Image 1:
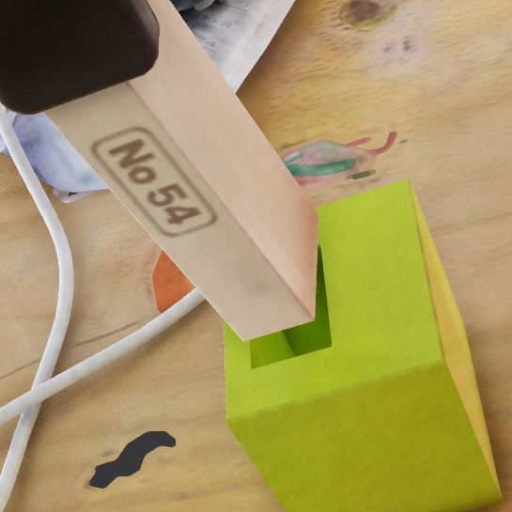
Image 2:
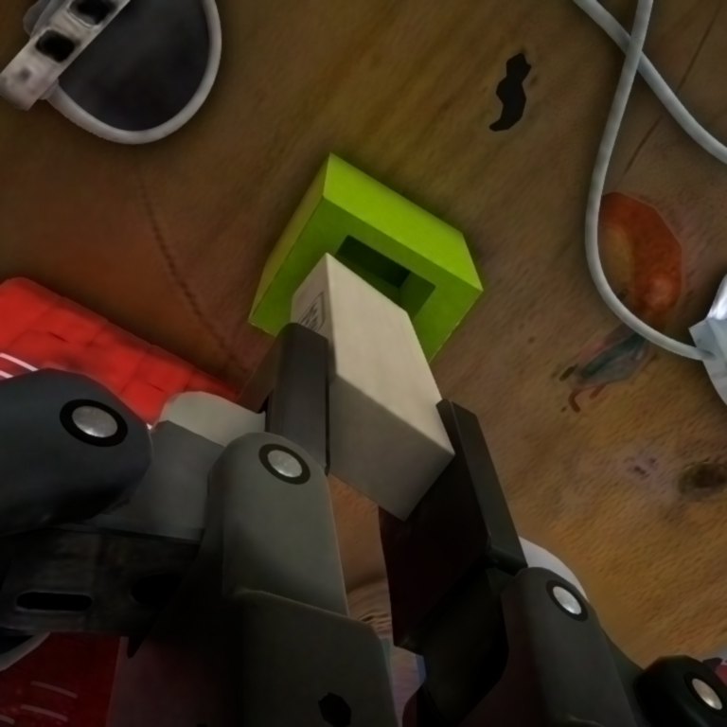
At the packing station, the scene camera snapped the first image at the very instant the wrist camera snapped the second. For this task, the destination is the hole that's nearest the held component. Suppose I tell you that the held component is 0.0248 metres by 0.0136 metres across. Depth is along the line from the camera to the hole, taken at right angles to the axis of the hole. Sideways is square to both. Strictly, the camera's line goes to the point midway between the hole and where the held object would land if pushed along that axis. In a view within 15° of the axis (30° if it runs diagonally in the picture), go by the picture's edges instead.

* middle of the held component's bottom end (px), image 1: (282,276)
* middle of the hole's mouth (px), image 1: (287,304)
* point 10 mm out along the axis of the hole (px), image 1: (267,268)
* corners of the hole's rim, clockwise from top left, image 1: (245,265), (320,243), (332,346), (250,369)
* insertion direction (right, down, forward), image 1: [0.30, 0.62, 0.72]
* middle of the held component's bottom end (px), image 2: (350,304)
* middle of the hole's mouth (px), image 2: (376,284)
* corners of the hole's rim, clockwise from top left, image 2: (347,234), (436,286), (404,332), (317,283)
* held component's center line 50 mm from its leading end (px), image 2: (364,387)
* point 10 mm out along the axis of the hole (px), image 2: (377,300)
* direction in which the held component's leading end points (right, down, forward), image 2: [-0.07, -0.37, 0.93]
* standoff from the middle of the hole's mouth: 12.5 mm
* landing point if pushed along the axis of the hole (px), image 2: (350,284)
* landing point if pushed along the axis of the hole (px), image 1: (306,321)
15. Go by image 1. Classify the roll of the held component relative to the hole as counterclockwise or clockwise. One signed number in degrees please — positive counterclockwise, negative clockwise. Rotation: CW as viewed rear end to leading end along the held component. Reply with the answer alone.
-7
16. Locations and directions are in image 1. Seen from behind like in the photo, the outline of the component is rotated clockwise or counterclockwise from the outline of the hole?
clockwise
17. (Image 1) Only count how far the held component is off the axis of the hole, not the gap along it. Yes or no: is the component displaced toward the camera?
Yes
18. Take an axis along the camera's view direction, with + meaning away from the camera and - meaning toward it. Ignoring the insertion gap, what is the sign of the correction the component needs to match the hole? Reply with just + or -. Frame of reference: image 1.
+
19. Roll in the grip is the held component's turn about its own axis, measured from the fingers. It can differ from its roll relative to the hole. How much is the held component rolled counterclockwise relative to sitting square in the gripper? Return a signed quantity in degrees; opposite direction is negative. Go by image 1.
-7
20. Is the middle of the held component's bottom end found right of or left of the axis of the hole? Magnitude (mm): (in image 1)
right, 1.6 mm
